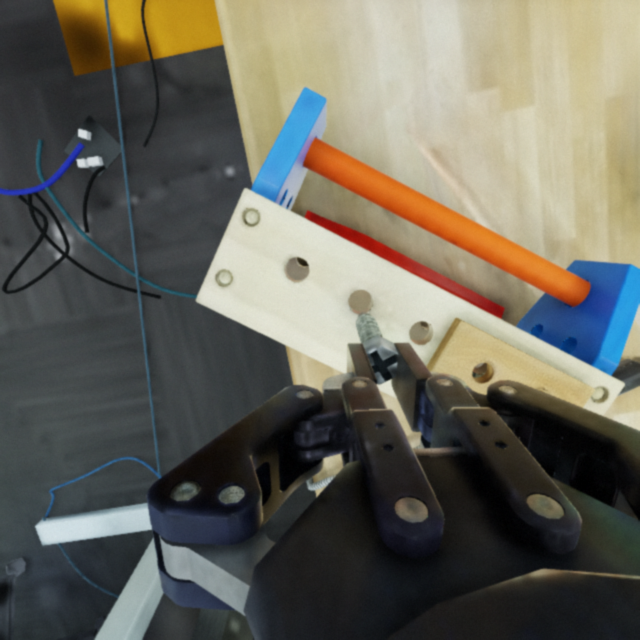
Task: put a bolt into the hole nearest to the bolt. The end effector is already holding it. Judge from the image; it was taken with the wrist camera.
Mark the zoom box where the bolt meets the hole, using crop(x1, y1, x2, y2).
crop(300, 250, 400, 350)
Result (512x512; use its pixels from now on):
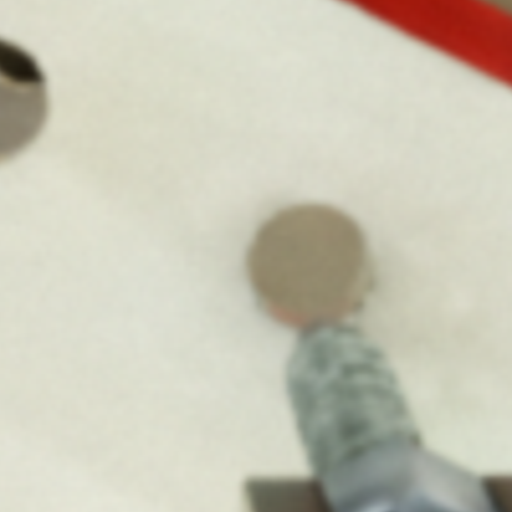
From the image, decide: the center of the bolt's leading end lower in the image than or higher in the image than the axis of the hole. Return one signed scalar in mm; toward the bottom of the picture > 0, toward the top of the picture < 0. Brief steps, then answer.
Leading end at (327, 346), hole at (310, 266)
Gap along the axis ≈ 10.1 mm
Pushed straight in, it lands at (318, 327)
Its miss has a component of 61.2 px toward the bottom of the picture
Scale that way ≈ 8.8 px/mm
Offset = 61.2 / 8.8 = 7.0 mm
Answer: +7.0
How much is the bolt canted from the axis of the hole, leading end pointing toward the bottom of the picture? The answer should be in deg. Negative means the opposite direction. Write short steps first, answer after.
Leading end at (327, 346)
30 mm back along its center line: (372, 476)
If it were straight, that would be at (359, 412)
The difference has a component of 65.8 px toward the bottom of the picture
At about 10.45 px/mm, that's 65.8 / 10.45 = 6.3 mm
Its back end leans asin(6.3 / 30) = 12° that way, so its leading end points toward the top of the picture
Answer: -12
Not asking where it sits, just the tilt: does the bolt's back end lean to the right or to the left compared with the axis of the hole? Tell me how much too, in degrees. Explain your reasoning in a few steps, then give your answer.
Leading end at (327, 346)
30 mm back along its center line: (372, 476)
If it were straight, that would be at (359, 412)
The difference has a component of 15.9 px to the right
At about 10.8 px/mm, that's 15.9 / 10.8 = 1.5 mm
Its back end leans asin(1.5 / 30) = 3° that way, so its leading end points to the left
Answer: 3° right
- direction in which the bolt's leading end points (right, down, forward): [-0.04, -0.41, 0.91]
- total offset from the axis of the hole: 7.0 mm
